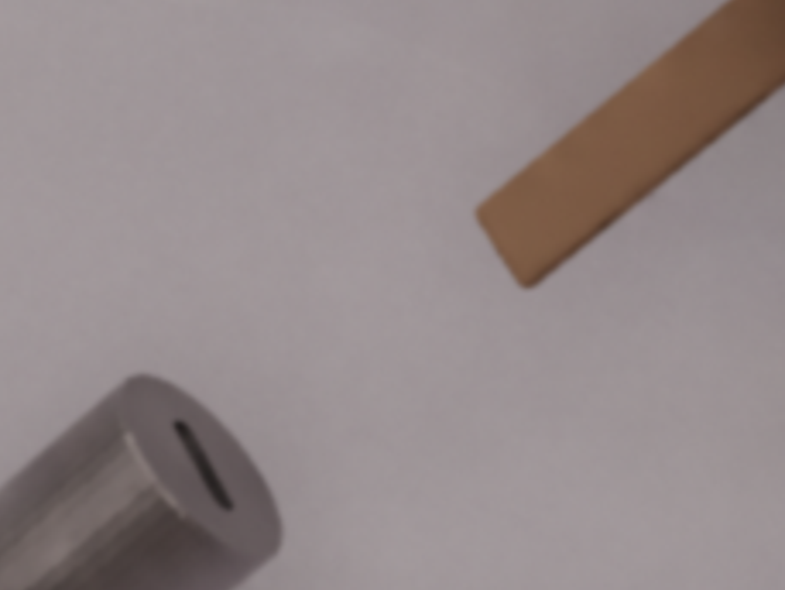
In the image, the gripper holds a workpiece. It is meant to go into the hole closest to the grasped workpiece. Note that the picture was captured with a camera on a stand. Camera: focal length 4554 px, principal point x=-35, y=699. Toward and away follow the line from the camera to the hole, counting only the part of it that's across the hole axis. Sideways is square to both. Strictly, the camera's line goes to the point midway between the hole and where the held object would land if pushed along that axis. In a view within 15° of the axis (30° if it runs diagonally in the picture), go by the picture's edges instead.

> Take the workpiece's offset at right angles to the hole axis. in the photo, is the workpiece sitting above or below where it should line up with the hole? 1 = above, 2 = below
2
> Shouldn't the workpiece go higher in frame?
Yes
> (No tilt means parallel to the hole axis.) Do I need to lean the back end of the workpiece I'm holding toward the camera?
Yes.
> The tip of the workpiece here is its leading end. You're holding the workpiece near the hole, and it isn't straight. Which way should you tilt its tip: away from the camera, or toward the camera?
away
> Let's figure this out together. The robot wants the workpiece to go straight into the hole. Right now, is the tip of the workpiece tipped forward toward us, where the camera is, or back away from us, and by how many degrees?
Forward toward us, 3 degrees.
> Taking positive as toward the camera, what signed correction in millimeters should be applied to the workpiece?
+4.4 mm
